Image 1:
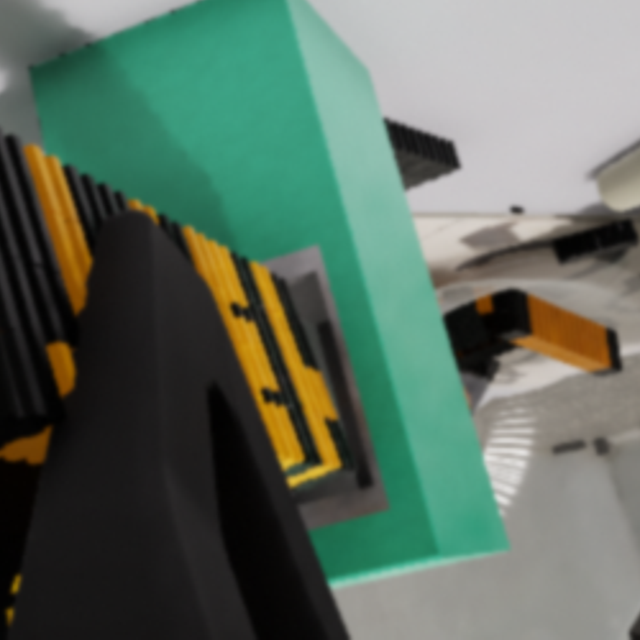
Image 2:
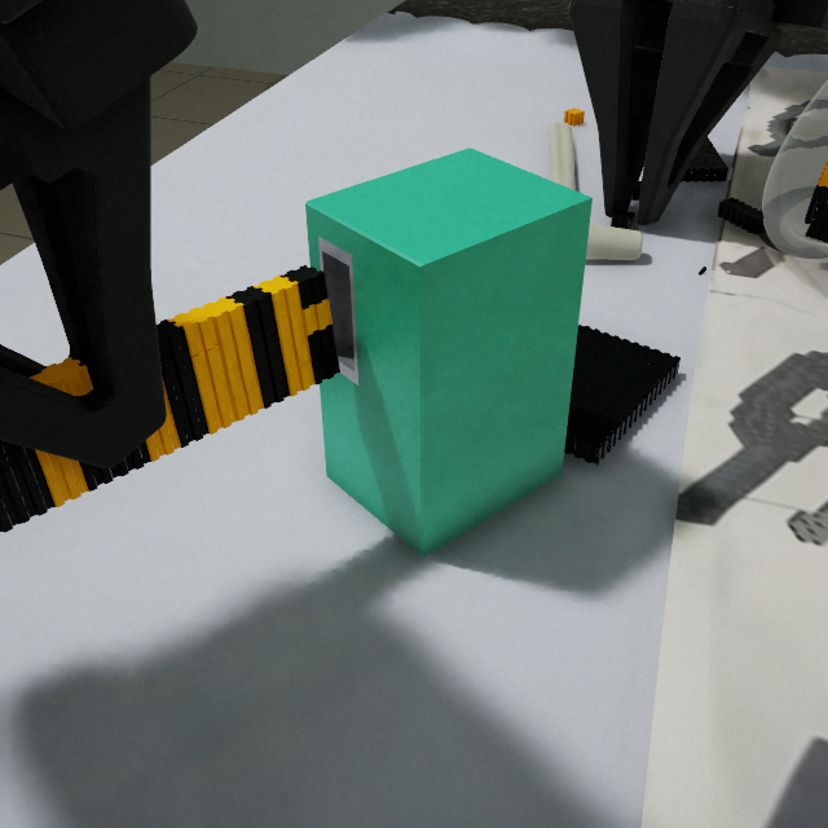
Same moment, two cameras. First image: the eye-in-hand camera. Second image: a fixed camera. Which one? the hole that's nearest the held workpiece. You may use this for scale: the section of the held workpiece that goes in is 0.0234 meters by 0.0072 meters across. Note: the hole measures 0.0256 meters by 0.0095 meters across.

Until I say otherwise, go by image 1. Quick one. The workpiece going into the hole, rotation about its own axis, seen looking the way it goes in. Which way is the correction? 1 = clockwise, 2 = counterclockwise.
1
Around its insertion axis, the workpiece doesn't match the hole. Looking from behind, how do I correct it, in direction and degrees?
Clockwise by 7°
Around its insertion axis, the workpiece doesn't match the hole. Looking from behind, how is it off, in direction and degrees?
Counter-clockwise by 7°
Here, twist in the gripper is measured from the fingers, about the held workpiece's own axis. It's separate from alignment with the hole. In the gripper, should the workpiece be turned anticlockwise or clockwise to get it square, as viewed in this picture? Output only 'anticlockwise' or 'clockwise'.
clockwise
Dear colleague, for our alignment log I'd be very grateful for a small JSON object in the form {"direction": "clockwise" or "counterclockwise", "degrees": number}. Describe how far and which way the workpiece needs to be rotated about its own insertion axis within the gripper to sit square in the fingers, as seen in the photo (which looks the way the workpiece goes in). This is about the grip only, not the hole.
{"direction": "clockwise", "degrees": 7}
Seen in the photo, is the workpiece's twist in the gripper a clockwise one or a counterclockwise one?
It's a counterclockwise twist.
